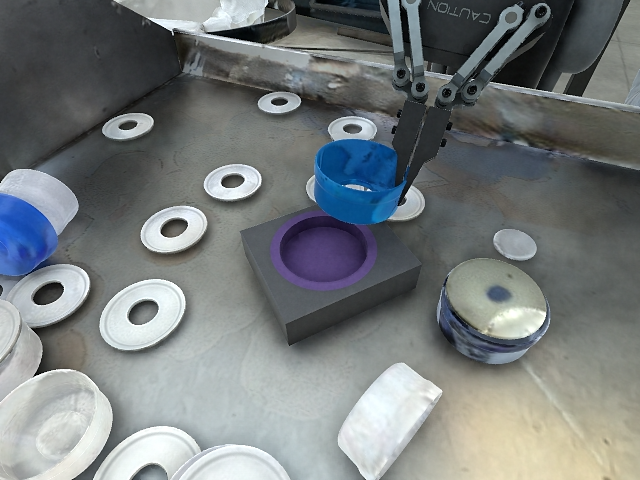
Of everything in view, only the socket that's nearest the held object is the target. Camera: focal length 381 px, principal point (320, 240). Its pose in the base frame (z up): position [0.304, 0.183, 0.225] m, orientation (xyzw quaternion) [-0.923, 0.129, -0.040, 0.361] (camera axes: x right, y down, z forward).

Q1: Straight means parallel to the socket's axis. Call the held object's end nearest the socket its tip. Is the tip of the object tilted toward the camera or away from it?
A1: toward
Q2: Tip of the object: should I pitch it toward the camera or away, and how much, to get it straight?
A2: Away, 4°
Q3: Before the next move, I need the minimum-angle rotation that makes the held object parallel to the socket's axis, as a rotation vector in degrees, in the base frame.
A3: [1, -7, 0]
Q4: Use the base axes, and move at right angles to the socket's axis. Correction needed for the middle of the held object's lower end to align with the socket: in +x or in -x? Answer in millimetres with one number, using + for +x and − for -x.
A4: -26
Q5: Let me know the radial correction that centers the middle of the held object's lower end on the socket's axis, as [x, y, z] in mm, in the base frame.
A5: [-26.3, -12.7, 0.0]
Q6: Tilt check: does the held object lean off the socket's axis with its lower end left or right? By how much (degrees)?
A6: left, 6°
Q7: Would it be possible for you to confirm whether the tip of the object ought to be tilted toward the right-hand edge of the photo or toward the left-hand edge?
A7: It ought to be tilted toward the right-hand edge.
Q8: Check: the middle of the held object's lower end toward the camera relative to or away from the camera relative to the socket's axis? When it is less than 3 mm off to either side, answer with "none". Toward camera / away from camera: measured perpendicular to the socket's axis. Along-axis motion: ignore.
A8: away
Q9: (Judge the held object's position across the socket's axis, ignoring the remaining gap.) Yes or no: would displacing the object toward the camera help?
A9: Yes
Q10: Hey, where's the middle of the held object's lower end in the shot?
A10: (355, 198)
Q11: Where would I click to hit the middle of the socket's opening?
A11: (323, 246)
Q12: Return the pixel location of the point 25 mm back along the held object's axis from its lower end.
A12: (361, 167)
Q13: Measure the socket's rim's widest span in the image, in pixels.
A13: 88 px
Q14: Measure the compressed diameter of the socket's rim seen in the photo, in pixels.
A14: 66 px
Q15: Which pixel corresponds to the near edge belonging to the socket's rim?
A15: (321, 282)
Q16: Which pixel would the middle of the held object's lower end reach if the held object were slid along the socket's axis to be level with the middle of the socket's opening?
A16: (353, 226)
